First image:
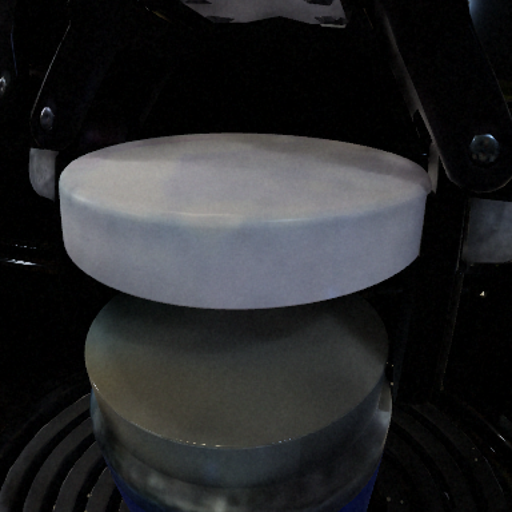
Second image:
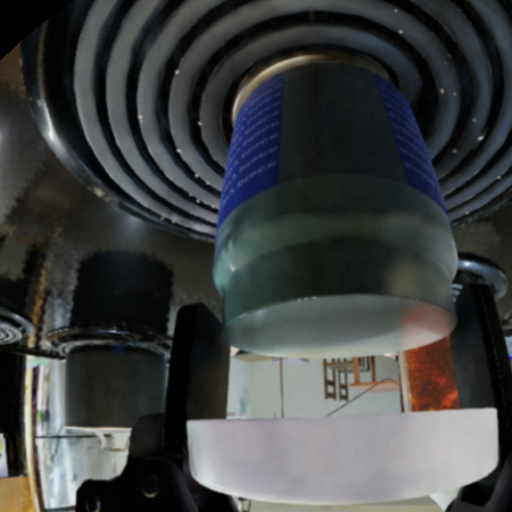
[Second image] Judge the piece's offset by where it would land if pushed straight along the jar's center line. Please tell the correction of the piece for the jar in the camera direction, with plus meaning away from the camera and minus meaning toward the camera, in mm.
+7.4 mm
